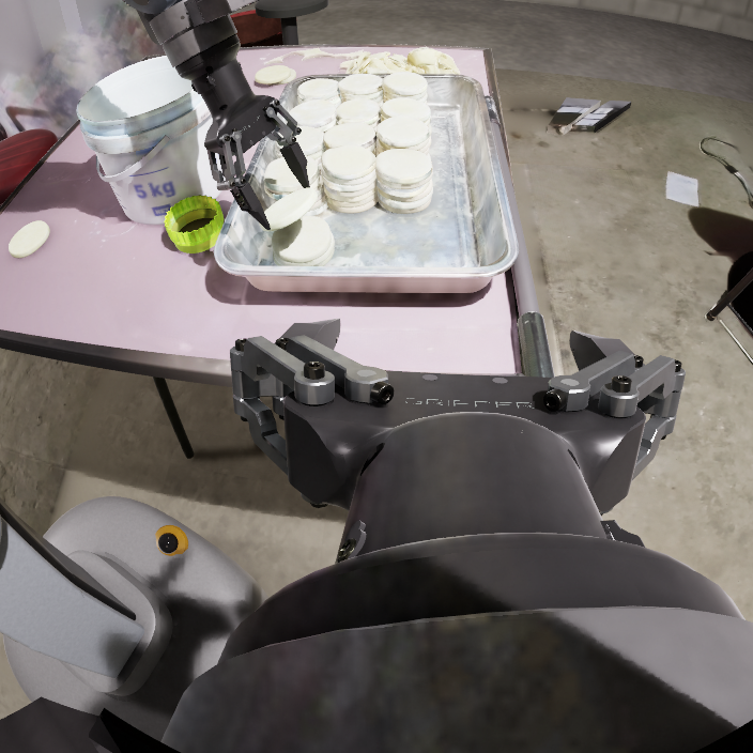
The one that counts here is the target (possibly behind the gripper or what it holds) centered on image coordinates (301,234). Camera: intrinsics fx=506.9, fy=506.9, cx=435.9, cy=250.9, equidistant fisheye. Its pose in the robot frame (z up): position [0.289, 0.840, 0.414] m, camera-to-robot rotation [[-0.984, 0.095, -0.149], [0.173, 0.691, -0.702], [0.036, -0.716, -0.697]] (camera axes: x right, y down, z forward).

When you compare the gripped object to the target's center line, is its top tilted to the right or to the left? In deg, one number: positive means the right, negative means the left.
-20
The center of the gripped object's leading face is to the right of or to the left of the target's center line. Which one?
left
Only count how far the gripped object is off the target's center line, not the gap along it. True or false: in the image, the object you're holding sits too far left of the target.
True
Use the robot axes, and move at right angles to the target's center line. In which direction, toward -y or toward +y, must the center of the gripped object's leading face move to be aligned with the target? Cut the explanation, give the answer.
-y
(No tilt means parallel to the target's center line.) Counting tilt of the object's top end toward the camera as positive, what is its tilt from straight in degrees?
-20°
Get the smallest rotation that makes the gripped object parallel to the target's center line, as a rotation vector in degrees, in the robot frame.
[-16, -23, 0]
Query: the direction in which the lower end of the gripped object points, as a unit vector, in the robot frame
[-0.39, 0.26, -0.88]
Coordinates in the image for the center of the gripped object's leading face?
(290, 212)
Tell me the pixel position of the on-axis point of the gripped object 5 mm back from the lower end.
(287, 208)
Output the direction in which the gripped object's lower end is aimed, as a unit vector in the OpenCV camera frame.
[0.39, 0.78, 0.49]
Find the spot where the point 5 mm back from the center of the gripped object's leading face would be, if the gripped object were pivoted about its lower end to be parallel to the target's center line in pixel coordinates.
(289, 209)
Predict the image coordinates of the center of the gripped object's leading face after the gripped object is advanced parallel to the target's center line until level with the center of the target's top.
(295, 239)
